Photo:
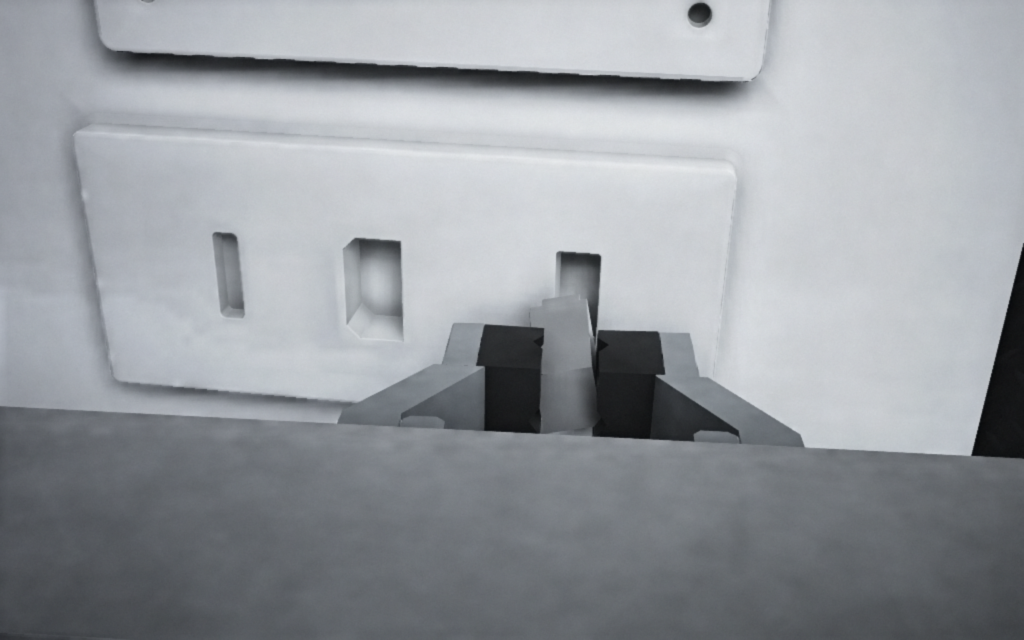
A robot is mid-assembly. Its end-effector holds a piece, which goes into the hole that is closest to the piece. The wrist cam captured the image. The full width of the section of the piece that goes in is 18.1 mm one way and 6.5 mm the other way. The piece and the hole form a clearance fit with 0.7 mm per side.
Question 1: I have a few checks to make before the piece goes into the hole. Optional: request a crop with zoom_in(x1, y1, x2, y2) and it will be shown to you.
zoom_in(440, 160, 740, 460)
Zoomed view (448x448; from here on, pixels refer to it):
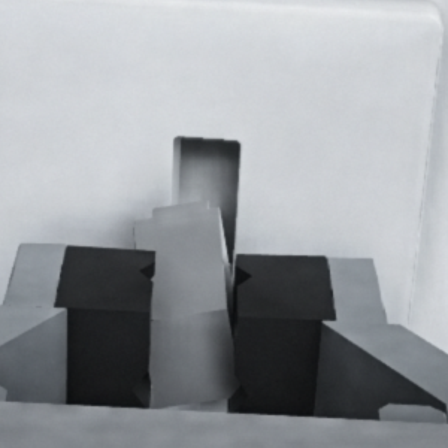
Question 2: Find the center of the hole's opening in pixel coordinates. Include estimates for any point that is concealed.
(203, 219)
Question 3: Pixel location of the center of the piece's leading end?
(193, 277)
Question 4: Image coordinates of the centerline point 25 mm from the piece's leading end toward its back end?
(191, 356)
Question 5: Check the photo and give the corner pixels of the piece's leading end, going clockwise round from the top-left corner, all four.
(152, 208), (207, 199), (233, 345), (179, 353)
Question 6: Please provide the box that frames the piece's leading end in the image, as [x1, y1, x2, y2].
[152, 199, 233, 353]
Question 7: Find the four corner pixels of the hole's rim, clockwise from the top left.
(173, 136), (241, 141), (231, 298), (166, 293)
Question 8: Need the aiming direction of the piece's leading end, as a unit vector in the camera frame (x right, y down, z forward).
[0.06, -0.30, 0.95]
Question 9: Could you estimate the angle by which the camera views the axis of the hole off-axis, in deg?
25°
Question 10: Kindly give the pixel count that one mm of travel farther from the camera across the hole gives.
7.6
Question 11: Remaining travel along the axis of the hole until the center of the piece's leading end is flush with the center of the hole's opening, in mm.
7 mm
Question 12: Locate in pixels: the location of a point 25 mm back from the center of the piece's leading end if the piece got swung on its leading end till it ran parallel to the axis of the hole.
(170, 386)
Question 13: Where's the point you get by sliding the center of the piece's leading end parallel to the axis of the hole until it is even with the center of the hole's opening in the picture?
(198, 252)
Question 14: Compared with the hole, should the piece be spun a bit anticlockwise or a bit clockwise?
clockwise
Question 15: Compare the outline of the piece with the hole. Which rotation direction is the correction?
Clockwise
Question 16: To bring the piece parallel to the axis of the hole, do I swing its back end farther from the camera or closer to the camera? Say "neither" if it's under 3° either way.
Farther
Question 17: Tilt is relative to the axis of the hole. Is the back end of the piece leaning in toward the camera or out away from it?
toward
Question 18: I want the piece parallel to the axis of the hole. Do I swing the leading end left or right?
Right
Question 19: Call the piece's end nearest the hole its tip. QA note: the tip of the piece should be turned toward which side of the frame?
Right
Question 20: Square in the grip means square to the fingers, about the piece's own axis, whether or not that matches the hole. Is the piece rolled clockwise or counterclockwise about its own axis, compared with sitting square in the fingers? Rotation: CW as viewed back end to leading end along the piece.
Counterclockwise
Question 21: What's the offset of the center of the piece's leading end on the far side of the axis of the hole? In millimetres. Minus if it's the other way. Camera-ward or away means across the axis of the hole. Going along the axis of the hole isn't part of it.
4
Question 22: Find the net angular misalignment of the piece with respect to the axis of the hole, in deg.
9°
